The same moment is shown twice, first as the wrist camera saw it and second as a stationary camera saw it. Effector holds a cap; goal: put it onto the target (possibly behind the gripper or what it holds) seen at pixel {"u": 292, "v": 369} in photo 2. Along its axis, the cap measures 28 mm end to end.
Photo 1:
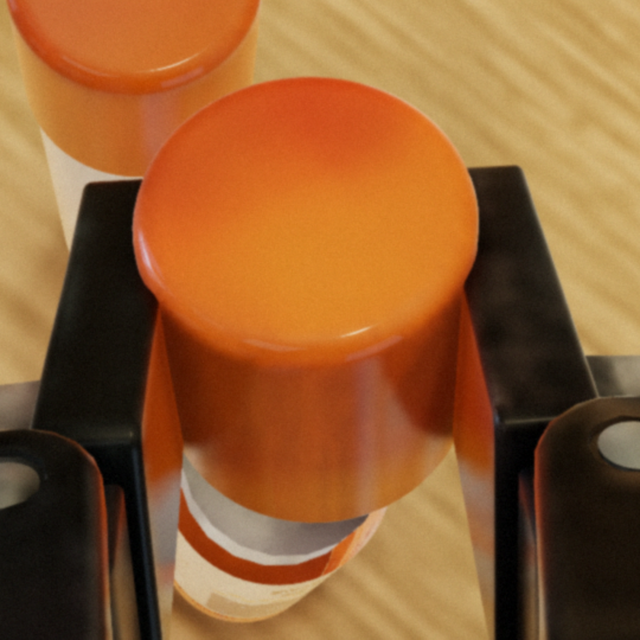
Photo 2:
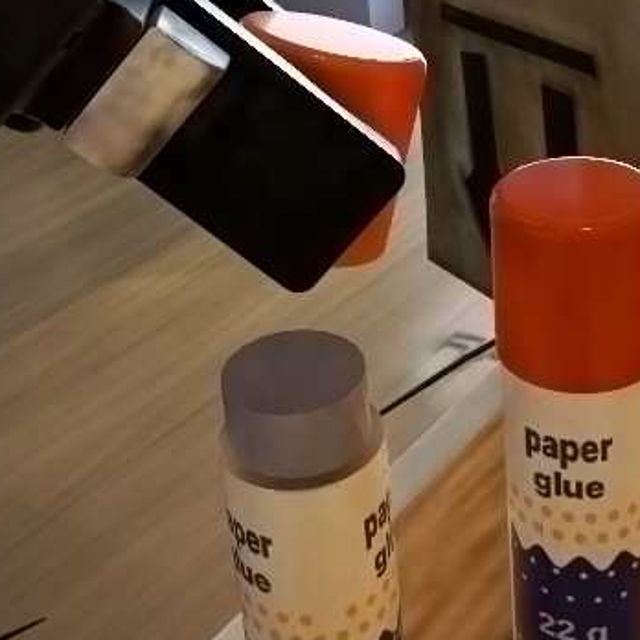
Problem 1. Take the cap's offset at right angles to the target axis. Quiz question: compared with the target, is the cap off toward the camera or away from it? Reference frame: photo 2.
Toward it
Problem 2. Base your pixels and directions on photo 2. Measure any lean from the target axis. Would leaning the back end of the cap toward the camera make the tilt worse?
No
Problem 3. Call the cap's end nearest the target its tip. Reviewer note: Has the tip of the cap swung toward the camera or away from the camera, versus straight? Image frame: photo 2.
The tip has swung 5° toward the camera.
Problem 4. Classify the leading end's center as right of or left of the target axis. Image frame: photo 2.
right
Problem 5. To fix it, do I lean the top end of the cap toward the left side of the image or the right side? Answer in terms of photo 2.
Left side
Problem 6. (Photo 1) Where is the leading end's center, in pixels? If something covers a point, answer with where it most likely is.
(317, 381)
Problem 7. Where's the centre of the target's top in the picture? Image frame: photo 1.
(287, 446)
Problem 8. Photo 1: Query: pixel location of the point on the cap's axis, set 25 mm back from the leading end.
(308, 223)
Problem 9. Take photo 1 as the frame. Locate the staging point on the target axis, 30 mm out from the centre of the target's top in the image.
(312, 392)
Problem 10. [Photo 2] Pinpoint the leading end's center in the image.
(291, 228)
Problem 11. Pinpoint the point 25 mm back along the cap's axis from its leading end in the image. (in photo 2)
(329, 56)
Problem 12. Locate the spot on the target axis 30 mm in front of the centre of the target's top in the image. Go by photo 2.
(270, 184)
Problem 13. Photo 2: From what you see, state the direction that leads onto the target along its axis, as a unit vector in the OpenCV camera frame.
[0.09, 0.92, 0.37]
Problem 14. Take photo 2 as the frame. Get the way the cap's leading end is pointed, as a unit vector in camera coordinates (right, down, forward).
[-0.21, 0.94, 0.26]
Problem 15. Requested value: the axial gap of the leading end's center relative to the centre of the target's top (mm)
23.5 mm
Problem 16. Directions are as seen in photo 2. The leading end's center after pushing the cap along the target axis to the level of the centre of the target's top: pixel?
(307, 372)
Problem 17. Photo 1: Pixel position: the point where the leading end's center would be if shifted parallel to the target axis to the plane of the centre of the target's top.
(296, 425)
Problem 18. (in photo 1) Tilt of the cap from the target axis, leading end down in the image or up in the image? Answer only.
down
